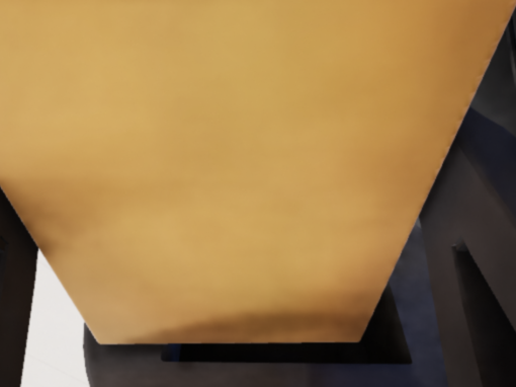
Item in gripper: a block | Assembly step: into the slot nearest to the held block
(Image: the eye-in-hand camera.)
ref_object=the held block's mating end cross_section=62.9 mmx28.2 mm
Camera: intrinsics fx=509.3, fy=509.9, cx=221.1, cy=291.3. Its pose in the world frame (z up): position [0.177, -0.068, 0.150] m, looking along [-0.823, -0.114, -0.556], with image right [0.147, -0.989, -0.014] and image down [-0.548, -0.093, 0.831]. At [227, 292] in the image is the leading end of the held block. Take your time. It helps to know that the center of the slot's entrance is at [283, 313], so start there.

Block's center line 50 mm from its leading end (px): [221, 147]
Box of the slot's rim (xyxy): [161, 269, 409, 364]
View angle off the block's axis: 28.9°
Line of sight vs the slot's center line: 31.9°
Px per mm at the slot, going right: 3.8
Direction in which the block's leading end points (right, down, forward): [0.03, 0.48, 0.87]
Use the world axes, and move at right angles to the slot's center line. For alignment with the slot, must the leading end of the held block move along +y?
No
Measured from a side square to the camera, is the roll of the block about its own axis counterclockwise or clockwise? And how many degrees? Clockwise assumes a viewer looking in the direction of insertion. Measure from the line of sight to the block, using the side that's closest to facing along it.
Clockwise, 2.1°
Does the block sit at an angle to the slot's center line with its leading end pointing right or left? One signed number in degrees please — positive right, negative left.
1.0
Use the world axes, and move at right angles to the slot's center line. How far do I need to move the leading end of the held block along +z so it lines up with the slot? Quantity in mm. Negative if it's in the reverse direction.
-0.1
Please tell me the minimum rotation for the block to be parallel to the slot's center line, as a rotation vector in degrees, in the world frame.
[-1, 5, -1]
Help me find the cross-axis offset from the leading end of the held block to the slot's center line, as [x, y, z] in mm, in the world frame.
[2.2, -14.7, -0.1]
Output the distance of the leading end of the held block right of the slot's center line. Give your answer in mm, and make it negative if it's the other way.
-14.8
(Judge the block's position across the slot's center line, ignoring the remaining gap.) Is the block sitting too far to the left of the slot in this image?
Yes
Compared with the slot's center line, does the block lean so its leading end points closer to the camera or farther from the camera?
Farther
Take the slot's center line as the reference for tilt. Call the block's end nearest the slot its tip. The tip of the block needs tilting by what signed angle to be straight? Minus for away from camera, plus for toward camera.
+4.9°
